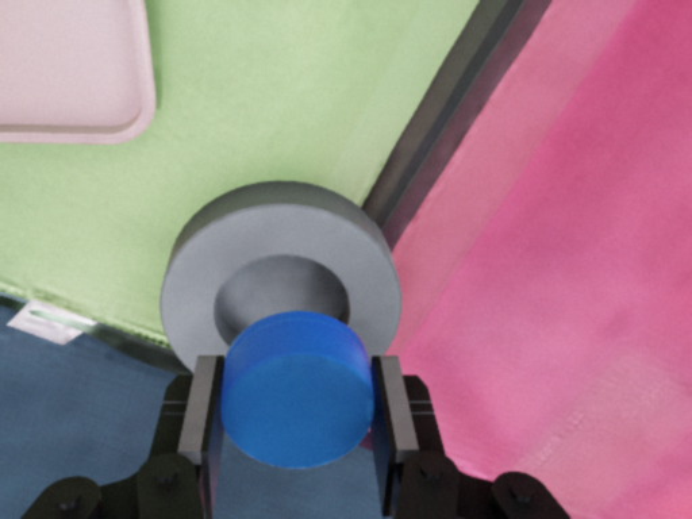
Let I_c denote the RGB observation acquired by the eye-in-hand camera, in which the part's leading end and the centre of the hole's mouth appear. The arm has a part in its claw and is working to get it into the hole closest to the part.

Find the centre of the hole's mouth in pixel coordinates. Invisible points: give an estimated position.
[282, 313]
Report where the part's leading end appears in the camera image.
[297, 368]
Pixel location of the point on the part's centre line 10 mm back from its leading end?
[298, 392]
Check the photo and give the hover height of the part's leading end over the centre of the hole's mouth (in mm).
30.3
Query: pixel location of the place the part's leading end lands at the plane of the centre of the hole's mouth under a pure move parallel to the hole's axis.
[295, 307]
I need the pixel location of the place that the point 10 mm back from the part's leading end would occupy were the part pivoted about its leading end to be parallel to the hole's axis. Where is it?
[298, 392]
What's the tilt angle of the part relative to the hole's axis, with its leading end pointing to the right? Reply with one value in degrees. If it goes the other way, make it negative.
0
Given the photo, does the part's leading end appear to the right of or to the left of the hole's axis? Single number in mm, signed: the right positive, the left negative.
4.0
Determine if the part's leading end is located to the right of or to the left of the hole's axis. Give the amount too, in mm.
4.0 mm right
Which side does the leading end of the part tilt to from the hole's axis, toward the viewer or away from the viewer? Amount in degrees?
0°
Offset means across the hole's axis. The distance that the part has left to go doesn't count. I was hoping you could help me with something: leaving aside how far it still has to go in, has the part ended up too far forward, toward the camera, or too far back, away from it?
forward
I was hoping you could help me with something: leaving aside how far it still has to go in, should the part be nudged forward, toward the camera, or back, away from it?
back
